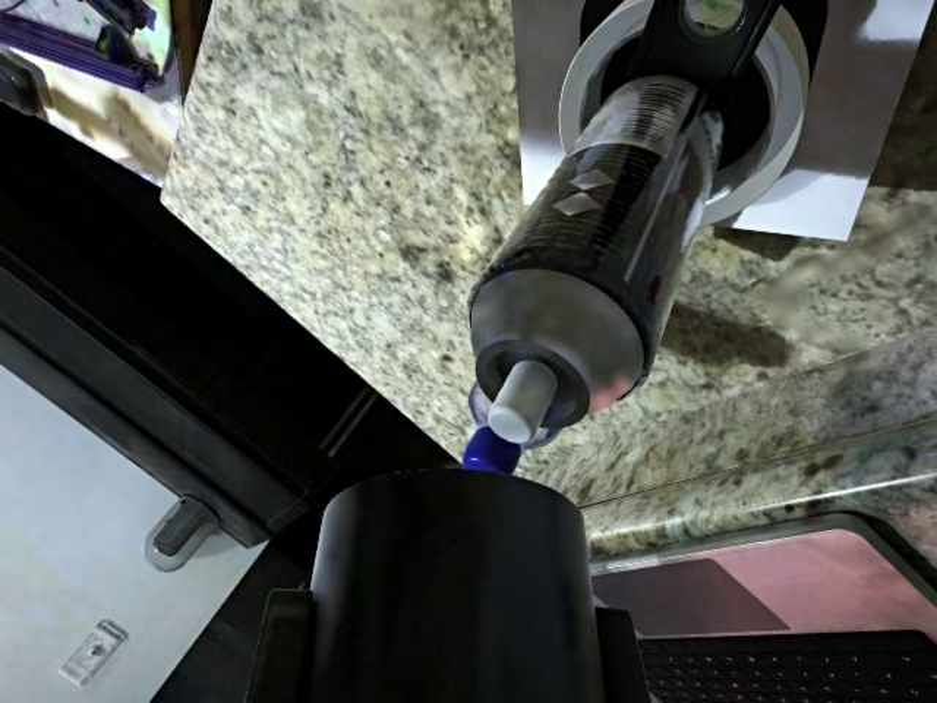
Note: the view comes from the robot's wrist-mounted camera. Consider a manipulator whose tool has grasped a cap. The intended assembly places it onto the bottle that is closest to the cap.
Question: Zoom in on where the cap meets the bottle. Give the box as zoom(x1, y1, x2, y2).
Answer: zoom(250, 213, 740, 703)
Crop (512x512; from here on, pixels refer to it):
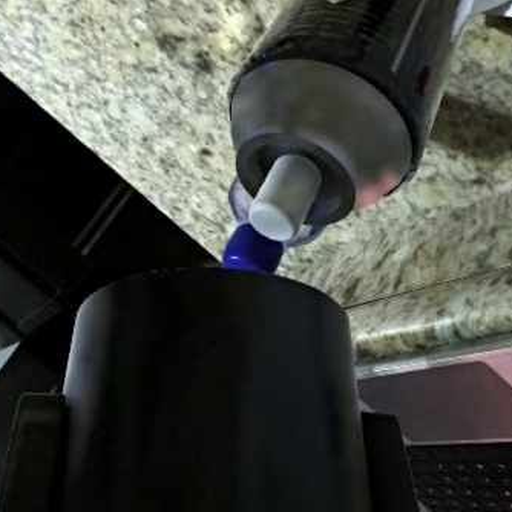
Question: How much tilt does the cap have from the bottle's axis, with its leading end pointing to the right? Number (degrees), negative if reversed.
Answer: -24
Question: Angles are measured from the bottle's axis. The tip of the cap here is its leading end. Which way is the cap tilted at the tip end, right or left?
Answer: Left
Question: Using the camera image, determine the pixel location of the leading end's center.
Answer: (213, 331)
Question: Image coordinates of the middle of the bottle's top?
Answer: (270, 225)
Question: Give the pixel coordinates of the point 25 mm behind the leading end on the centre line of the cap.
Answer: (208, 477)
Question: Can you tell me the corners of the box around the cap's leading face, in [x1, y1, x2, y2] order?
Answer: [76, 266, 349, 377]
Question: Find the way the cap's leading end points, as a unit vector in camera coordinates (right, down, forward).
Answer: [0.01, -0.77, 0.64]
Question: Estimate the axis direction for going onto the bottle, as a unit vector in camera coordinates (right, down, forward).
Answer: [0.42, -0.65, 0.64]
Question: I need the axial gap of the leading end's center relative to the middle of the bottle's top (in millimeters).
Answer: 28 mm
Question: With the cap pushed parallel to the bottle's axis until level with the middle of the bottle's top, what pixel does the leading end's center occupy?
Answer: (269, 223)
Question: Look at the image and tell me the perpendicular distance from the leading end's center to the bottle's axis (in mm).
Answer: 1 mm
